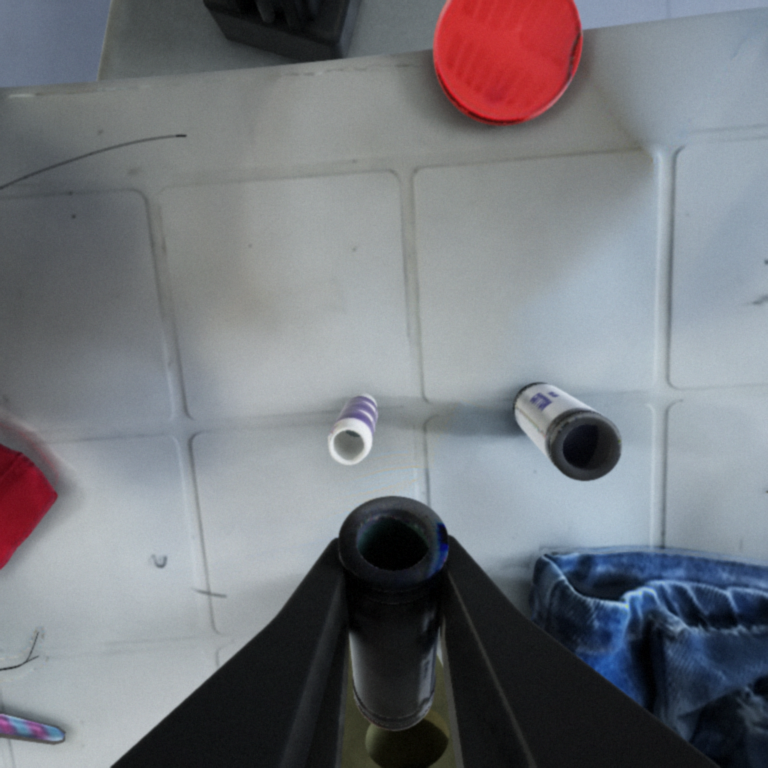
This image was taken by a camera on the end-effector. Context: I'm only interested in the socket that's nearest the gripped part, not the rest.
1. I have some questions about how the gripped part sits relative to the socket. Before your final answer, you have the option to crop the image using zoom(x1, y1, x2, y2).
zoom(210, 298, 680, 768)
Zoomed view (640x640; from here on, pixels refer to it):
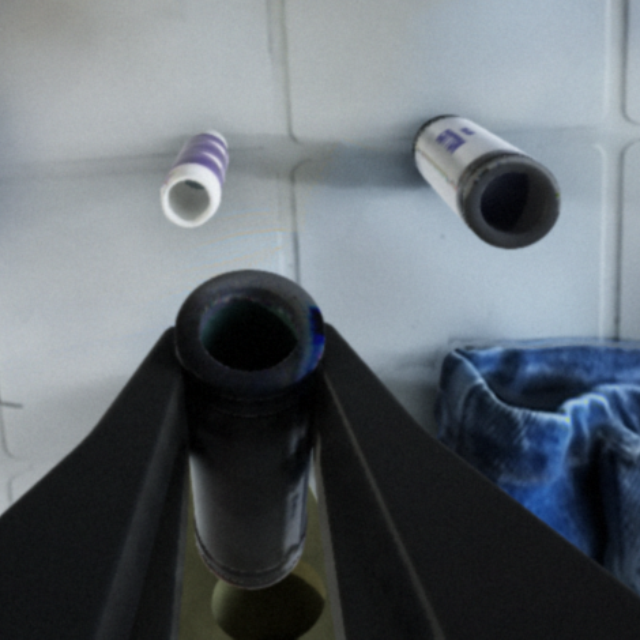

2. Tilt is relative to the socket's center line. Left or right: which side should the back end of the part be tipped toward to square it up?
Left

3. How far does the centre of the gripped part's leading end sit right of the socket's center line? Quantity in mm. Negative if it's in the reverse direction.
-1.7

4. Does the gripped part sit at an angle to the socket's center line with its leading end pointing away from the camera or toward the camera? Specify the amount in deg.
27.7° away

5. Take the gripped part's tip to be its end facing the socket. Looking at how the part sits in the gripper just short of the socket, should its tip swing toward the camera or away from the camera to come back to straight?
Its tip should swing 27.7° toward the camera.

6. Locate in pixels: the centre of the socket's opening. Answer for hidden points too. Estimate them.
x=268, y=596

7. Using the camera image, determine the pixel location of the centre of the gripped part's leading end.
x=250, y=527

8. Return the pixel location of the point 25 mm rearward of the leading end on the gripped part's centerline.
x=250, y=454

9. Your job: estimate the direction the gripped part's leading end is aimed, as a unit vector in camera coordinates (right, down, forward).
[0.01, 0.80, 0.60]

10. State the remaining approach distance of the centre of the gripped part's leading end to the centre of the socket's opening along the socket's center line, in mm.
13.7 mm

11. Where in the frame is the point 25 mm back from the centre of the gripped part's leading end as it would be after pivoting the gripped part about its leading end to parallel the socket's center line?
x=234, y=398

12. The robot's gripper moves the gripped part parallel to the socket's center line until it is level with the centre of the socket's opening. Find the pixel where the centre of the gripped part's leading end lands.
x=258, y=595

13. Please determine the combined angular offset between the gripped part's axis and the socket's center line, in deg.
27.9
